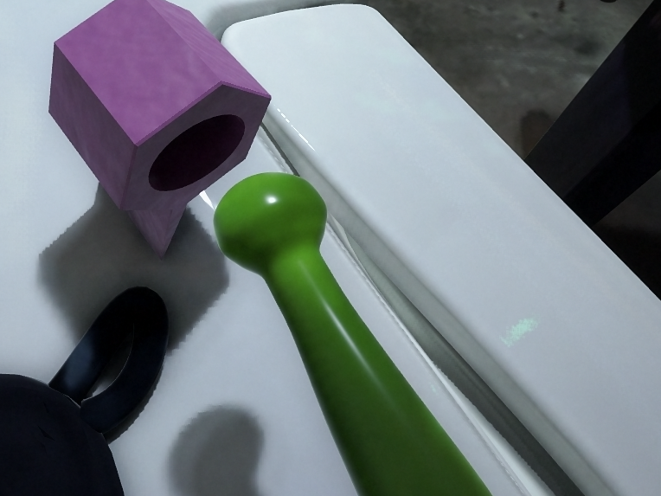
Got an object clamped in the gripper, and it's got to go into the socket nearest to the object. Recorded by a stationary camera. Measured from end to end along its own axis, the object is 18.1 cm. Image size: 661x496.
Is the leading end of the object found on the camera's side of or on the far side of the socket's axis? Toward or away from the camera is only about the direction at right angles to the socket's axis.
camera's side
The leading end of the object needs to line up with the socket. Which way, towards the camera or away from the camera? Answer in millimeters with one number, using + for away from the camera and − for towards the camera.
12
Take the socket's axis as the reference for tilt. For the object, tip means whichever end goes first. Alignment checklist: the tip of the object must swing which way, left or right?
left
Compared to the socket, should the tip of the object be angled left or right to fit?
Left.
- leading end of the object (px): (251, 179)
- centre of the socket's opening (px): (198, 153)
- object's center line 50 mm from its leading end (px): (387, 465)
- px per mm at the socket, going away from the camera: 2.2
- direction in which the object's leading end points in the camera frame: [-0.38, -0.82, 0.43]
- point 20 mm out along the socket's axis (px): (258, 224)
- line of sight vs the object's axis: 66°
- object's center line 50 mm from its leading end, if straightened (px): (458, 418)
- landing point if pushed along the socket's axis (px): (197, 117)
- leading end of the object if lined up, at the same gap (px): (247, 212)
